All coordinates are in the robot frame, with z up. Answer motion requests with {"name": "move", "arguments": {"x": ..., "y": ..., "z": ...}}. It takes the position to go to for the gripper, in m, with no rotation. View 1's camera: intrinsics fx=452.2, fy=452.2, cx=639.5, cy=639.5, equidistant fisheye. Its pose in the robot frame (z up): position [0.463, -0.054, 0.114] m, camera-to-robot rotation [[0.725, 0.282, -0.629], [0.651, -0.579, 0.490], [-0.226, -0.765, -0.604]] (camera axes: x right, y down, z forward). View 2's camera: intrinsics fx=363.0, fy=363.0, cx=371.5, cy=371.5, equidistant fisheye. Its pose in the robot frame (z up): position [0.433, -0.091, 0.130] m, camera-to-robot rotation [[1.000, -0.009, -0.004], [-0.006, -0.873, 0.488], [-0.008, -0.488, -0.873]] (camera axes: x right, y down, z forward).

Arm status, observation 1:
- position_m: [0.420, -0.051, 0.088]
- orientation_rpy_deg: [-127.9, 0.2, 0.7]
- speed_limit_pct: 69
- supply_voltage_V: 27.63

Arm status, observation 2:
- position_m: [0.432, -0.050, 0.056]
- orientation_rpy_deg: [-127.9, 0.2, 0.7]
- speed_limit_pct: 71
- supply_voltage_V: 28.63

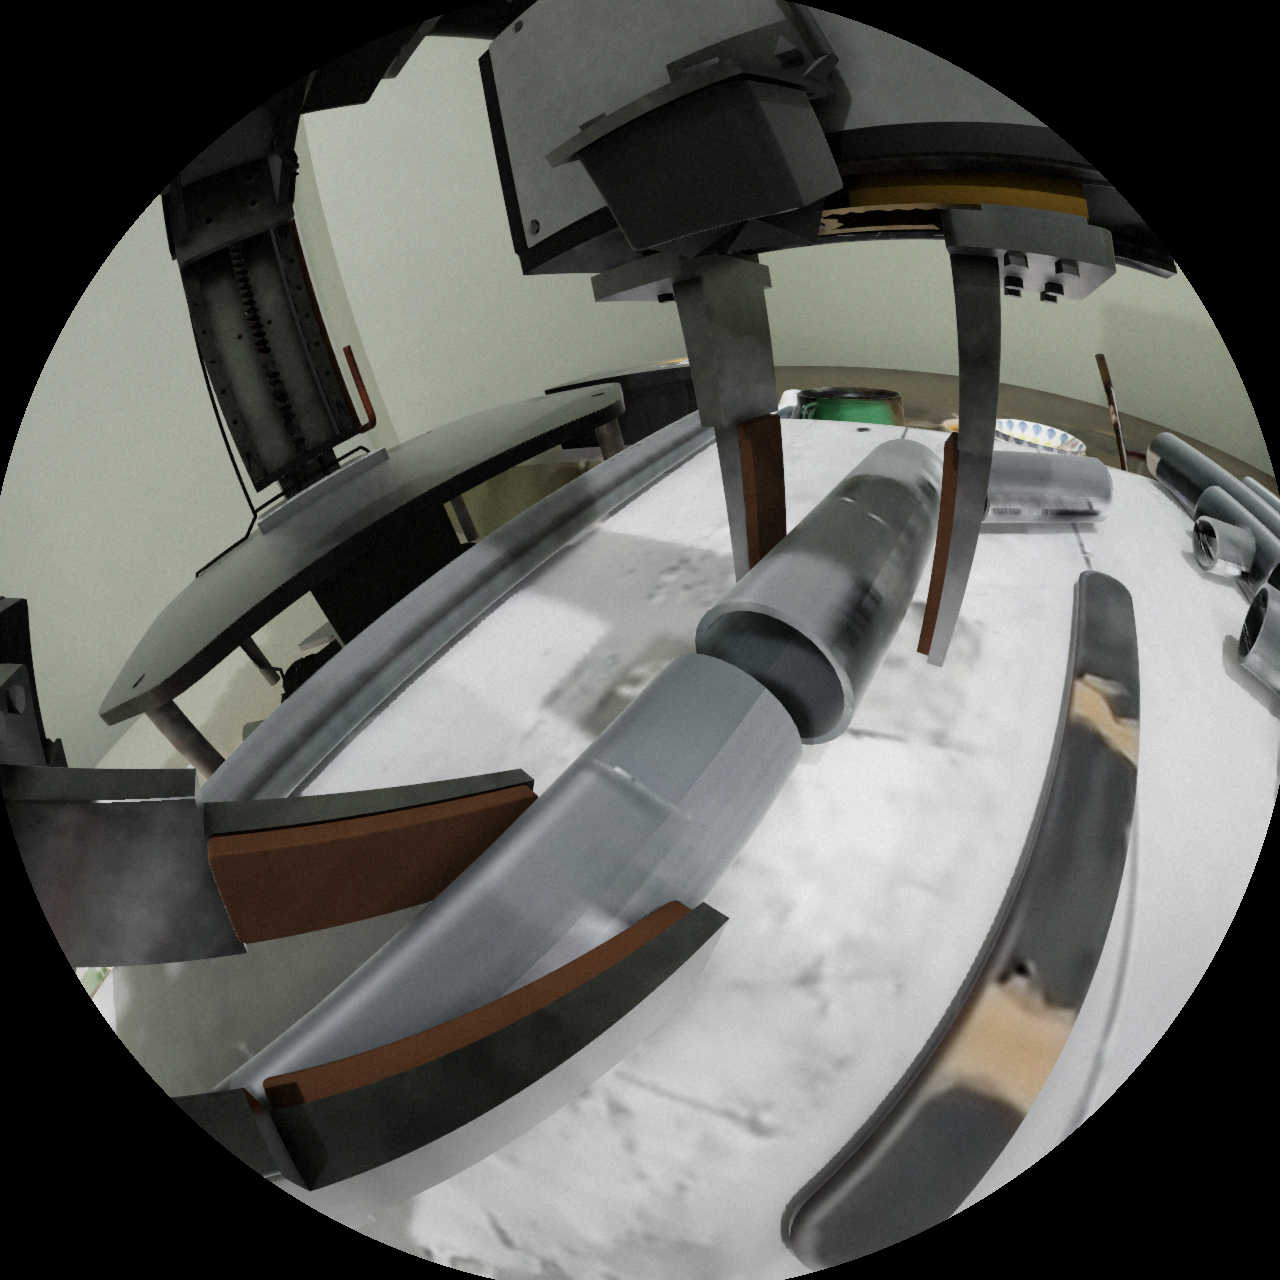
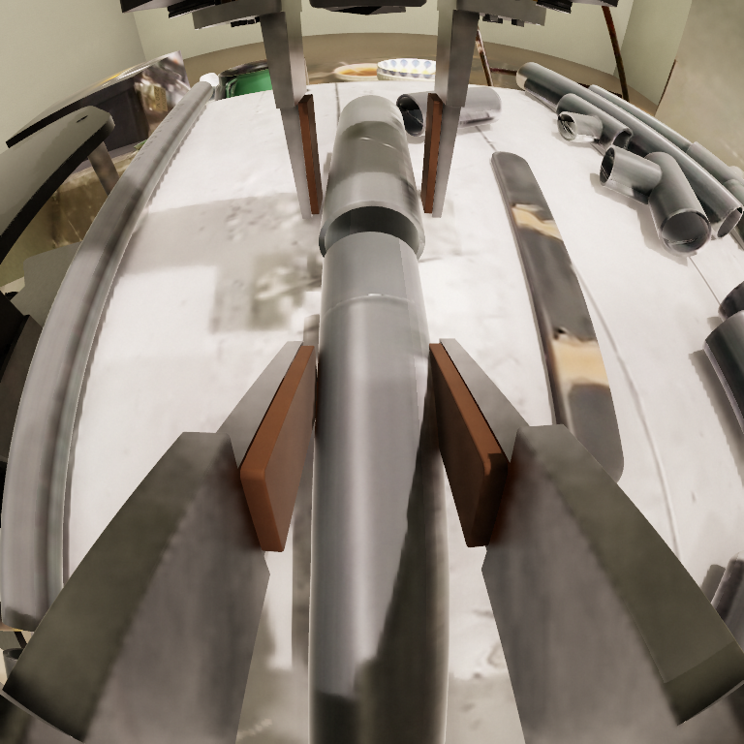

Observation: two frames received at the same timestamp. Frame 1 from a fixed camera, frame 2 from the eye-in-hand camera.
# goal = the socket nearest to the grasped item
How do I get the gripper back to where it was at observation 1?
{"name": "move", "arguments": {"x": 0.420, "y": -0.051, "z": 0.088}}
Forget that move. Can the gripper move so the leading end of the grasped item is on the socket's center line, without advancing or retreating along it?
{"name": "move", "arguments": {"x": 0.432, "y": -0.050, "z": 0.054}}
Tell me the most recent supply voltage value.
28.63 V
